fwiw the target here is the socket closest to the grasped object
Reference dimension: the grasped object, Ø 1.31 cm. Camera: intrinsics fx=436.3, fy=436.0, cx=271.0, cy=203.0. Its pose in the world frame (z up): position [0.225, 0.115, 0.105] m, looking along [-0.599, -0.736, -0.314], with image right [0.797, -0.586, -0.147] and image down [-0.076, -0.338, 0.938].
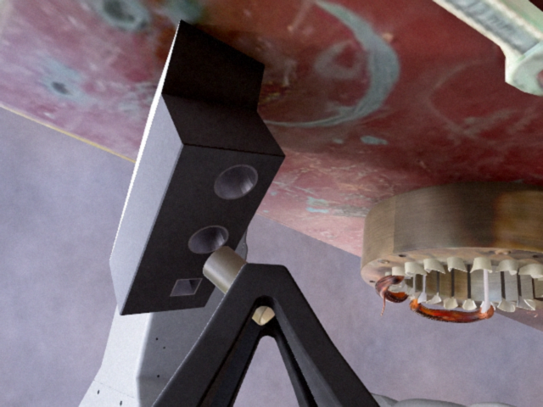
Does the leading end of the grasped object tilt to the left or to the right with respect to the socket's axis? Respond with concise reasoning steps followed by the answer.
Leading end at (216, 260)
10 mm back along its center line: (236, 277)
If it were straight, that would be at (225, 283)
The difference has a component of 12.1 px to the right
At about 2.95 px/mm, that's 12.1 / 2.95 = 4.1 mm
Its tail end leans asin(4.1 / 10) = 24° that way, so its leading end points to the left
=> Left
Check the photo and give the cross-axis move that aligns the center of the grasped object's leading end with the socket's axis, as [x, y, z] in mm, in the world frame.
[-0.8, -1.9, 0.6]
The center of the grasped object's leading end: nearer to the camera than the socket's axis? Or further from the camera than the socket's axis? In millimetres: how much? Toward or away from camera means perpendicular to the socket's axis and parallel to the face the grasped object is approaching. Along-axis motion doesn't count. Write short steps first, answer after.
Leading end at (216, 260), socket at (208, 239)
Gap along the axis ≈ 11.6 mm
Pushed straight in, it lands at (207, 236)
Its miss has a component of 3.5 px nearer to the camera
Scale that way ≈ 1.64 px/mm
Offset = 3.5 / 1.64 = 2.1 mm
=> Nearer, 2.1 mm
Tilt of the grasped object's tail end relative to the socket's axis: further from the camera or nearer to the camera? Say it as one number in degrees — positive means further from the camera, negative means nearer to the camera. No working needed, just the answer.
+6
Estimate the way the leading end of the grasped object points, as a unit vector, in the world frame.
[-0.80, 0.30, -0.53]
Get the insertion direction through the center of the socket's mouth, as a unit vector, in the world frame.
[-0.62, 0.00, -0.78]
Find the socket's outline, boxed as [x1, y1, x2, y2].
[190, 227, 226, 252]
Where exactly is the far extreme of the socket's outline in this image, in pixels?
(212, 250)
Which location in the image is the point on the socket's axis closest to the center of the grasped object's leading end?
(218, 263)
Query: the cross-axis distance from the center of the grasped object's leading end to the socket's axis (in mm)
2.1 mm
